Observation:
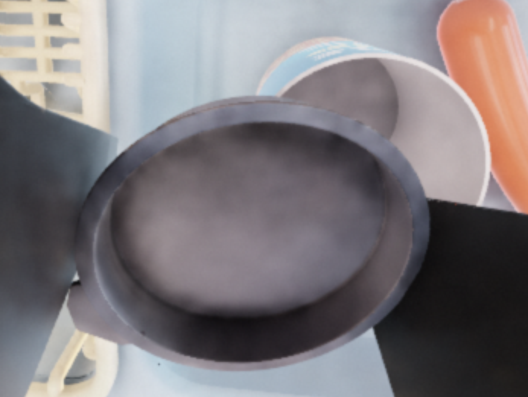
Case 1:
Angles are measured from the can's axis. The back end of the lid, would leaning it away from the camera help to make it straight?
No
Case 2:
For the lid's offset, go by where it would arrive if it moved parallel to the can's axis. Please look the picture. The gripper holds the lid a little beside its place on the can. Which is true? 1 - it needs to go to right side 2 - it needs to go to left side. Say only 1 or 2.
1
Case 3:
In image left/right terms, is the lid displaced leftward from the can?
Yes
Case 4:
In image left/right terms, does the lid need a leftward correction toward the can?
No
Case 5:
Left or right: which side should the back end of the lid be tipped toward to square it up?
Left
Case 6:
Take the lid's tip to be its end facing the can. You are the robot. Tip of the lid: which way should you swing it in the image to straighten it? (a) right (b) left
a
